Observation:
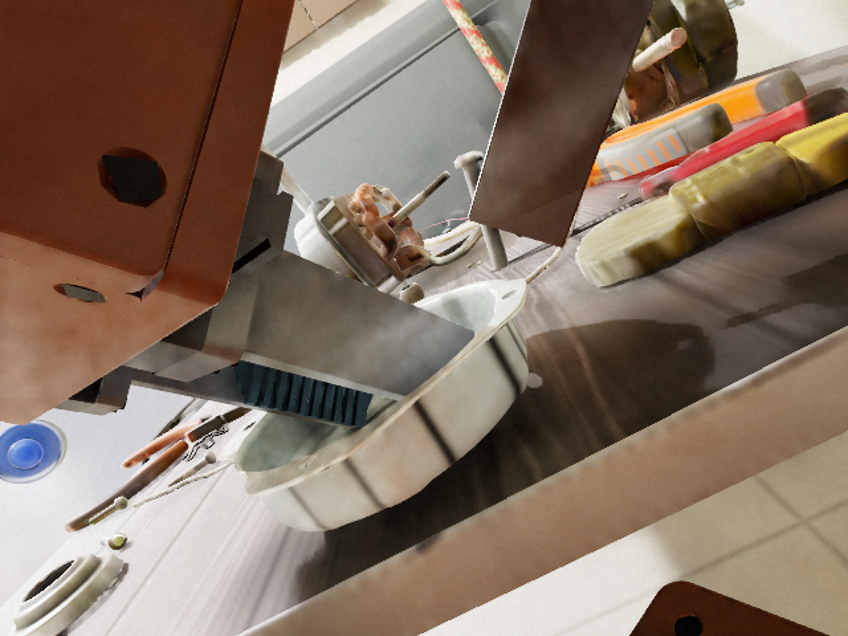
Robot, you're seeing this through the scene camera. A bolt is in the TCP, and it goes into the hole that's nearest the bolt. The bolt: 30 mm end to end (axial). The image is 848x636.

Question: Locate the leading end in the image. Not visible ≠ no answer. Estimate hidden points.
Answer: x=501, y=267
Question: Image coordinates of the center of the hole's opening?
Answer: x=509, y=294
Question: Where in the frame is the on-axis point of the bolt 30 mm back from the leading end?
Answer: x=466, y=154
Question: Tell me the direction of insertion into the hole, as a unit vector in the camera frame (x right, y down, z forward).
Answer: [0.52, 0.83, 0.21]
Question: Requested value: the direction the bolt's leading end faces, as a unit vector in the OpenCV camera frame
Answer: [0.33, 0.91, 0.27]
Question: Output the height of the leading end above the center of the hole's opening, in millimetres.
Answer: 6.8 mm
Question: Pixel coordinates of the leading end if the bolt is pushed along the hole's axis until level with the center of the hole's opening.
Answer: x=514, y=289
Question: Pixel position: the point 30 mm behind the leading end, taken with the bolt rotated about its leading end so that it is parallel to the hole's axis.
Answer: x=443, y=165
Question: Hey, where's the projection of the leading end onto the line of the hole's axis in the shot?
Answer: x=496, y=272
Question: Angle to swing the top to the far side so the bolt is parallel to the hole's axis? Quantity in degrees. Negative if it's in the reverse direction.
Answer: 1.7
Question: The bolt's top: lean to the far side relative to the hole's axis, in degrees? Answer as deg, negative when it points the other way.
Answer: -1.7
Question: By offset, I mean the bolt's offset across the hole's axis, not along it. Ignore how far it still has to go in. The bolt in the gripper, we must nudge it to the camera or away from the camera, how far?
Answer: To the camera, 2.4 mm.
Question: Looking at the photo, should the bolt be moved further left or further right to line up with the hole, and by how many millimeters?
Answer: Further left, 1.9 mm
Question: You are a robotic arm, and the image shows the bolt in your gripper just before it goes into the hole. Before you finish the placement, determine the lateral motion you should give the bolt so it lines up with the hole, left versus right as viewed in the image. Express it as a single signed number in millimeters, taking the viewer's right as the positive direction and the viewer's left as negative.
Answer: -1.9 mm
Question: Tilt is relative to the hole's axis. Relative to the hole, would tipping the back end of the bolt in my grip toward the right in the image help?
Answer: No
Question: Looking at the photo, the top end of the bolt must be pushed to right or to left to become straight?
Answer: left
